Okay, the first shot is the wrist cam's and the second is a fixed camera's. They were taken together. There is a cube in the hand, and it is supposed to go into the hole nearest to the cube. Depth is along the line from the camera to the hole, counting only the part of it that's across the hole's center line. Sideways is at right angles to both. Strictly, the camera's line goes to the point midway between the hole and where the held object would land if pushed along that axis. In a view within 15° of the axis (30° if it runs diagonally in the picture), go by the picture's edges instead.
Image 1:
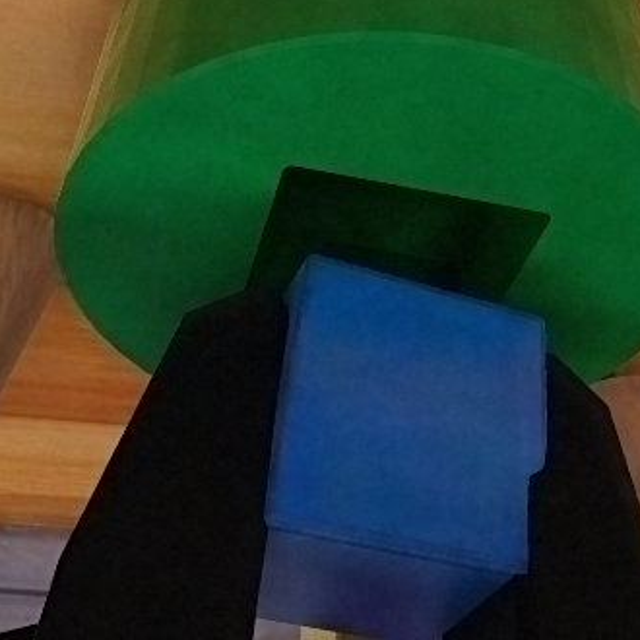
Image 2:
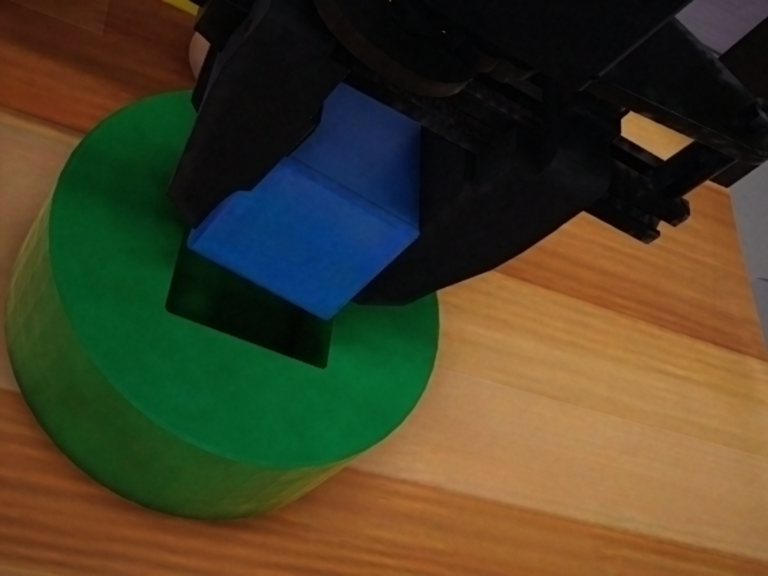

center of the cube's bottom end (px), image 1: [382, 342]
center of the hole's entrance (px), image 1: [382, 277]
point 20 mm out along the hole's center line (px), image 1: [381, 428]
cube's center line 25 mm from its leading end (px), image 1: [361, 557]
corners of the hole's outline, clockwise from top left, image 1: [285, 164], [553, 214], [461, 367], [230, 333]
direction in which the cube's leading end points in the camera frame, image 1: [0.06, -0.74, 0.67]
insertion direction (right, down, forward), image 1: [-0.02, -0.69, 0.73]
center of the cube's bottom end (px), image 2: [273, 225]
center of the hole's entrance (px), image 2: [262, 264]
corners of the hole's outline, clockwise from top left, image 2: [201, 161], [347, 224], [326, 370], [164, 310]
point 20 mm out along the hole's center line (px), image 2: [311, 209]
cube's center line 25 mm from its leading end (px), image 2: [347, 144]
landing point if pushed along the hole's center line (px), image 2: [259, 241]
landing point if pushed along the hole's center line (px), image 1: [383, 300]
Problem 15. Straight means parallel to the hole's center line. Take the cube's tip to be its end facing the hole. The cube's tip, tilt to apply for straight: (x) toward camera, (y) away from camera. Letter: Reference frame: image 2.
y
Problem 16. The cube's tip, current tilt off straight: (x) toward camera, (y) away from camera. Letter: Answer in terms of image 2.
x
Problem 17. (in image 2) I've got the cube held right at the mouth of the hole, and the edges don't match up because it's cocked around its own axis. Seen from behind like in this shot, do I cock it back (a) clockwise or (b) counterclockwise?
b
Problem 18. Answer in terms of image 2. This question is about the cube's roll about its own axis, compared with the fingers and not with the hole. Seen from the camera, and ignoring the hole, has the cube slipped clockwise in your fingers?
Yes
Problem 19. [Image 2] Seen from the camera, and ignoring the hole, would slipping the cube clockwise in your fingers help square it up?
No
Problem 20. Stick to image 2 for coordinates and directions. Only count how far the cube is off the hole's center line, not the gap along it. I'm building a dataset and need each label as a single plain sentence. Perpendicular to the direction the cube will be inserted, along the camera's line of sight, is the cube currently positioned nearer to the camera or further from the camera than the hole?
It is positioned further from the camera.
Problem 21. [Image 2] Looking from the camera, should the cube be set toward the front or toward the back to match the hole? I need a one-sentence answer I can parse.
It should be set toward the front.
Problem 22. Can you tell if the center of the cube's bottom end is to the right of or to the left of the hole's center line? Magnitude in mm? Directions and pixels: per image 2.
left, 3 mm
